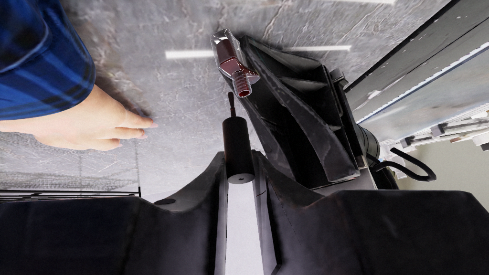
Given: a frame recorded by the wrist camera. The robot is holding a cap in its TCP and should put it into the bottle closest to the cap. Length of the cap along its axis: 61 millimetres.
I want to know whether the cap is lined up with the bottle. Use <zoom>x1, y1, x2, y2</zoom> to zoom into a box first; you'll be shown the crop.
<zoom>170, 50, 270, 150</zoom>
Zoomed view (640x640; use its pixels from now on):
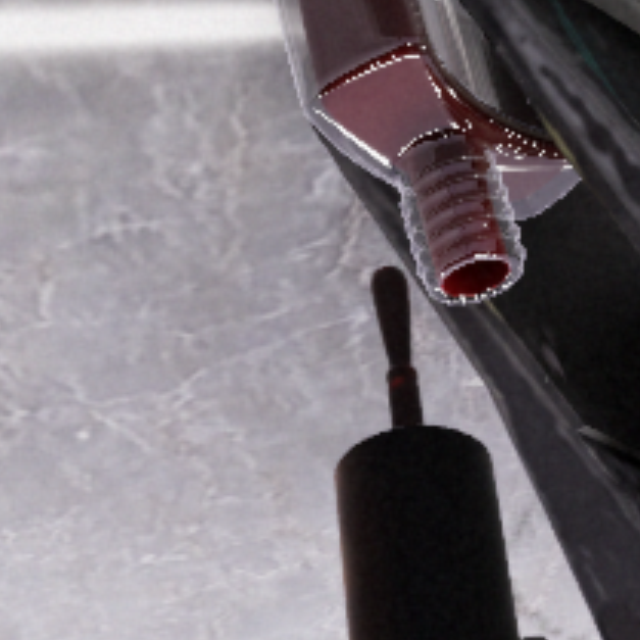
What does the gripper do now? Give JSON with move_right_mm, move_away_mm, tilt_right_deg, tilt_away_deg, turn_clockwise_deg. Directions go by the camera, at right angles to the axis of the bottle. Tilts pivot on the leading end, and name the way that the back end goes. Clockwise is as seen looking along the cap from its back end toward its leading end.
{"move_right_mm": 8.9, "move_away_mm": 7.8, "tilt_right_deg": 4, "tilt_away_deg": 14, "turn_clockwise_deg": 0}
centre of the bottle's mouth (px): (475, 278)
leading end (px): (387, 274)
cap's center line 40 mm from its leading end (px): (428, 609)
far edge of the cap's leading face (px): (391, 287)
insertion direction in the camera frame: [-0.22, -0.93, 0.30]
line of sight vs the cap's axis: 48 degrees
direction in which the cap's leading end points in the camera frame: [-0.12, -0.85, 0.52]
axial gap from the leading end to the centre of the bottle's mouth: 0.001 m
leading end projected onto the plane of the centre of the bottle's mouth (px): (385, 263)
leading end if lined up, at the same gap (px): (478, 288)
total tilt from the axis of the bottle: 15 degrees
